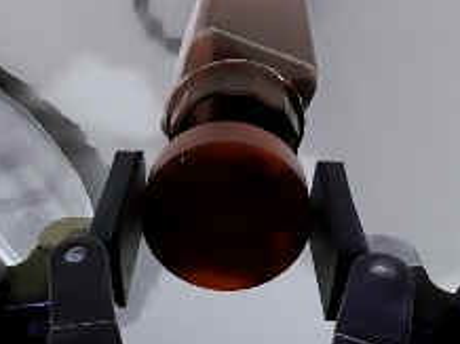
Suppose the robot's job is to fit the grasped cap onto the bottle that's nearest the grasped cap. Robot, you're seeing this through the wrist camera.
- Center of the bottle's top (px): (232, 148)
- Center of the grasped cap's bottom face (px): (226, 197)
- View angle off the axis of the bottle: 34 degrees
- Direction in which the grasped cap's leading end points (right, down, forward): [0.07, -0.45, 0.89]
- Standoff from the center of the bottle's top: 15.2 mm
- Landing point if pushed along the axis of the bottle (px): (229, 164)

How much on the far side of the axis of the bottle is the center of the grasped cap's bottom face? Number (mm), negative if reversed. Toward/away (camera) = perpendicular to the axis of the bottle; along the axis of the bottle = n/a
5.8

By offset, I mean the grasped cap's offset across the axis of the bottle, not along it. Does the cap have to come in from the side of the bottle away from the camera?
Yes

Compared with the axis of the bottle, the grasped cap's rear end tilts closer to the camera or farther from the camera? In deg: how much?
Closer, 12 degrees

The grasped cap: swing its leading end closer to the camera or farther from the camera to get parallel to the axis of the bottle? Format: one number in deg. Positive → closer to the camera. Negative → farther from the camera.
12

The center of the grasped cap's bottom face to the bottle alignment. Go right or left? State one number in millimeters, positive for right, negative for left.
0.6

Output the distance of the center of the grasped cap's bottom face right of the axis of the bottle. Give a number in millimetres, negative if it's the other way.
-0.6
